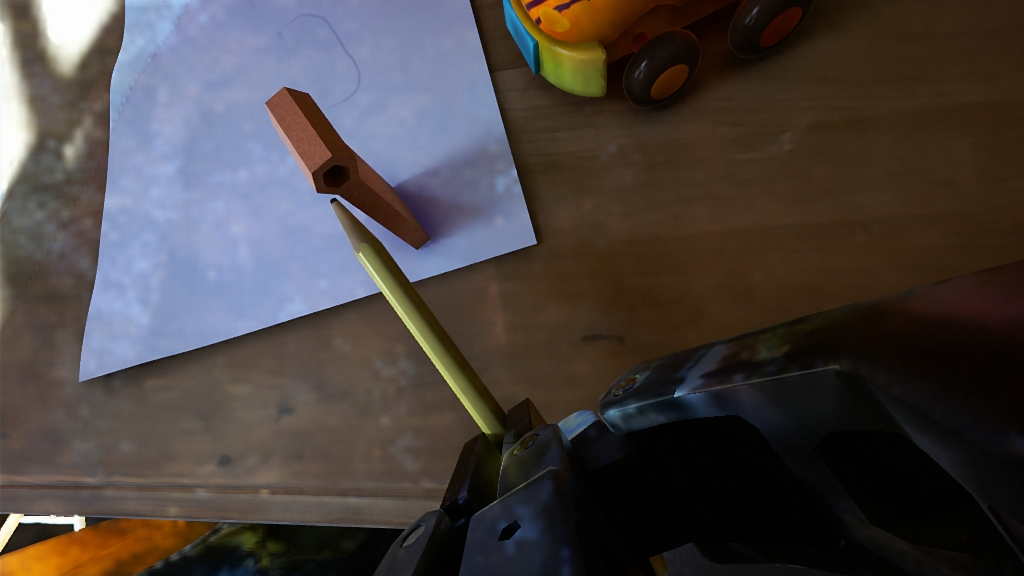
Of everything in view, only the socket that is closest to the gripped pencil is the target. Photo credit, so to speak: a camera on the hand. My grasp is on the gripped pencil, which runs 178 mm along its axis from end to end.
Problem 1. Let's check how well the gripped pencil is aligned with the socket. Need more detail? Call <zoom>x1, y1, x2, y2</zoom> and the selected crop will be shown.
<zoom>240, 110, 400, 270</zoom>
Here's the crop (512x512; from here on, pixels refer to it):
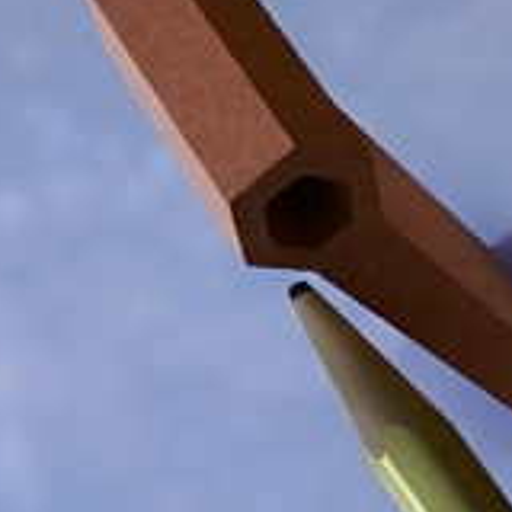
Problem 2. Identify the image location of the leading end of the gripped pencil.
(294, 283)
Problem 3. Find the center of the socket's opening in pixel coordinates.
(310, 213)
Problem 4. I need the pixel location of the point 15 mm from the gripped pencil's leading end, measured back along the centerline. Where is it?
(398, 426)
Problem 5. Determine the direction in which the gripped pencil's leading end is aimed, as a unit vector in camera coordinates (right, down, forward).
[-0.59, -0.80, 0.03]
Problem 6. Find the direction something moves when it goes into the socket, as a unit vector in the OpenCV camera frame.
[-0.59, -0.73, 0.35]
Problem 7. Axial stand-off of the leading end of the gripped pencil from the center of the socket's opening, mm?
10 mm
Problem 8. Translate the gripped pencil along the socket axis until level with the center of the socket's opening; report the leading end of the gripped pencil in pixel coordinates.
(246, 211)
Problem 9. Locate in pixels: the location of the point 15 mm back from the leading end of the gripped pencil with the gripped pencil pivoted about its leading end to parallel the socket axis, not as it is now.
(375, 406)
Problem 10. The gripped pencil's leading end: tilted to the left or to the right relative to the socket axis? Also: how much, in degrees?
2 deg left
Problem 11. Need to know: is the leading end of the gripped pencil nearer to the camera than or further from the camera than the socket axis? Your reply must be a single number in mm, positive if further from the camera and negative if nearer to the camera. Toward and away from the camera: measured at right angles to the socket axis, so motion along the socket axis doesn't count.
-4
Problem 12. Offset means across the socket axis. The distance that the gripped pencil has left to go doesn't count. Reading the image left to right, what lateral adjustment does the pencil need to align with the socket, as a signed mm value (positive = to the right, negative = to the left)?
+4 mm
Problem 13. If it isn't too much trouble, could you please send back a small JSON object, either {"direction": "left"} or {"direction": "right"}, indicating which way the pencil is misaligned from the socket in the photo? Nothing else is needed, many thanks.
{"direction": "left"}
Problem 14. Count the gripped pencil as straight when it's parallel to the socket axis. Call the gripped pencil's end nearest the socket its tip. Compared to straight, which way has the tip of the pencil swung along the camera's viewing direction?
Toward the camera
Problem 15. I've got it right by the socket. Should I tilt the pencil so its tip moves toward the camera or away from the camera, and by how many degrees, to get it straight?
Tip away from the camera, 19°
